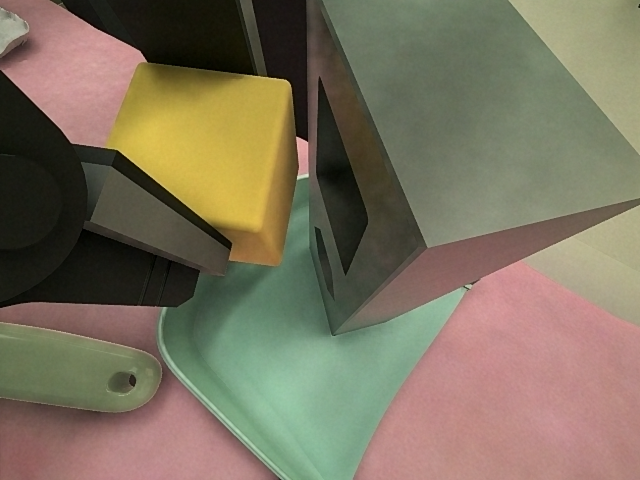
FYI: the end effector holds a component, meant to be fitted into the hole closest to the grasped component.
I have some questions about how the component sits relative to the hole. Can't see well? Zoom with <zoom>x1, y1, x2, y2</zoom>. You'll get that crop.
<zoom>130, 0, 490, 360</zoom>
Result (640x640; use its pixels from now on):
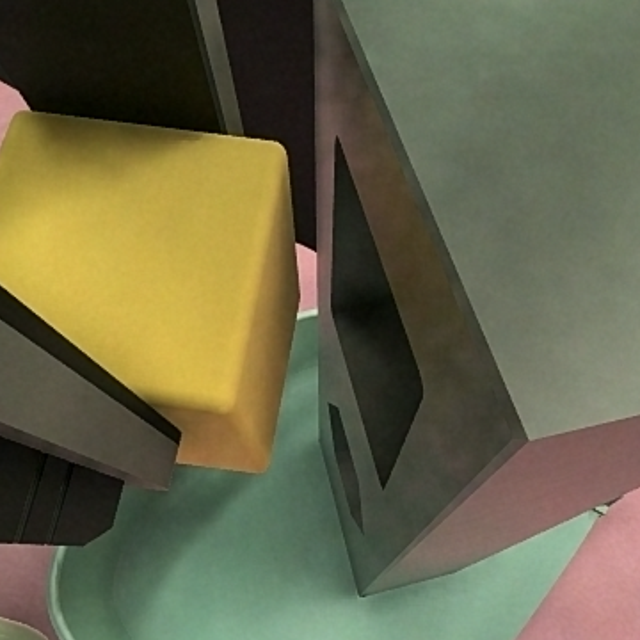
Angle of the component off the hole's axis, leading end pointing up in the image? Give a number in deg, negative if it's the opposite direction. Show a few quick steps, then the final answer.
Leading end at (277, 336)
30 mm back along its center line: (57, 304)
If it were straight, that would be at (42, 382)
The difference has a component of 78.5 px up in the image
At about 7.98 px/mm, that's 78.5 / 7.98 = 9.8 mm
Its rear end leans asin(9.8 / 30) = 19° that way, so its leading end points down in the image
So: -19
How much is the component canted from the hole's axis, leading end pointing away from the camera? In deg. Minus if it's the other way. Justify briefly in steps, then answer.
If it were straight, the component would be seen about 88° from end-on
It's seen about 100° from end-on
Its rear end leans 100 - 88 = 12° farther from the camera, so its leading end points closer to the camera
So: -12
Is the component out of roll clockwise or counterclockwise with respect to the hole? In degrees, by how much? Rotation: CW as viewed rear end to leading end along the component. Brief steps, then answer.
Across its leading end, its midline runs from (253, 452) to (298, 235)
Matched to the hole, that would run from (251, 447) to (298, 244)
So it's rolled about 7° clockwise
So: Clockwise, 7°
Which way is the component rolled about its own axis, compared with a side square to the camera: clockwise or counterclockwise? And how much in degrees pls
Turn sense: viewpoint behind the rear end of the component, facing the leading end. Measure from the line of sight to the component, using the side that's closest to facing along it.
Counterclockwise, 25°
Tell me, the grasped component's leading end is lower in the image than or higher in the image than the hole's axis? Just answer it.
Higher
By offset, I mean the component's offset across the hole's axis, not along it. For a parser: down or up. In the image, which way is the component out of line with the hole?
up
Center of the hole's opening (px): (362, 337)
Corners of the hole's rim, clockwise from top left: (335, 129), (427, 388), (382, 492), (330, 312)
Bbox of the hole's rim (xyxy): [330, 129, 427, 492]
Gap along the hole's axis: 11.2 mm
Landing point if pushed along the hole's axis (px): (358, 320)
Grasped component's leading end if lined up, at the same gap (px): (281, 354)
